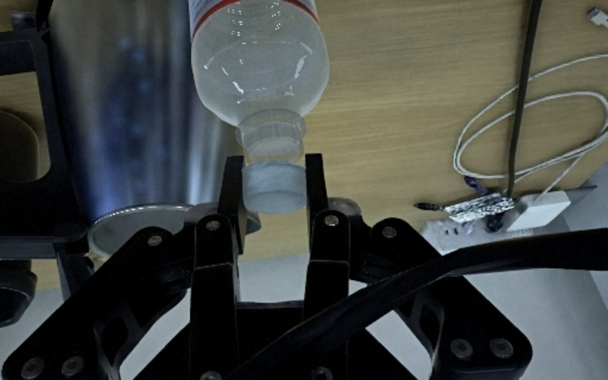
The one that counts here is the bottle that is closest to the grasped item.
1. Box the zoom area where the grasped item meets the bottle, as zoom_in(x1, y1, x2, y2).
zoom_in(220, 110, 340, 230)
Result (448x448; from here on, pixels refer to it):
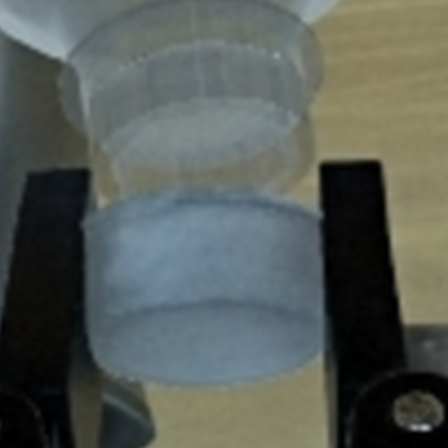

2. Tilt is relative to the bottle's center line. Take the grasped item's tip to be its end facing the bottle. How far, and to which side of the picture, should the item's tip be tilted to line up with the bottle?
6.4° to the left

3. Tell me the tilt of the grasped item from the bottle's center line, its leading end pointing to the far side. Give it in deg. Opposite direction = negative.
-6.3

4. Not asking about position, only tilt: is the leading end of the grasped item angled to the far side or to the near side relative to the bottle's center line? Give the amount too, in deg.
near side, 6.3°

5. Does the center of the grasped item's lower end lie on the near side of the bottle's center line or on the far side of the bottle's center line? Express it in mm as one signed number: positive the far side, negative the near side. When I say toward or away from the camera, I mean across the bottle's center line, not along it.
-2

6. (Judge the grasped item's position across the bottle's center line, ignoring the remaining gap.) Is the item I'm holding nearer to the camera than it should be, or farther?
It's nearer than it should be.

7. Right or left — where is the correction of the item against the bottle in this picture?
Right

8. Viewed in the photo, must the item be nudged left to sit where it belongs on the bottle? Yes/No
No

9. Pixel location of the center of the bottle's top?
(206, 165)

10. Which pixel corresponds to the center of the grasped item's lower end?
(204, 243)

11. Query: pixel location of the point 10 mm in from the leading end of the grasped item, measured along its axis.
(207, 329)

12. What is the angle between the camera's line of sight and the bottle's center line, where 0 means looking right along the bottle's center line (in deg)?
56.9°

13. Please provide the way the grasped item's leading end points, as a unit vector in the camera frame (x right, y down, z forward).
[-0.05, -0.92, 0.38]

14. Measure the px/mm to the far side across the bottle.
4.9

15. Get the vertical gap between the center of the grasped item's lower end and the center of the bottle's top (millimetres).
11 mm

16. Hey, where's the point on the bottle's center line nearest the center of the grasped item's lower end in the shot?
(219, 252)

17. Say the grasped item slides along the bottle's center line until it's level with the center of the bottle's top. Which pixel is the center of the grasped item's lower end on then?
(191, 155)
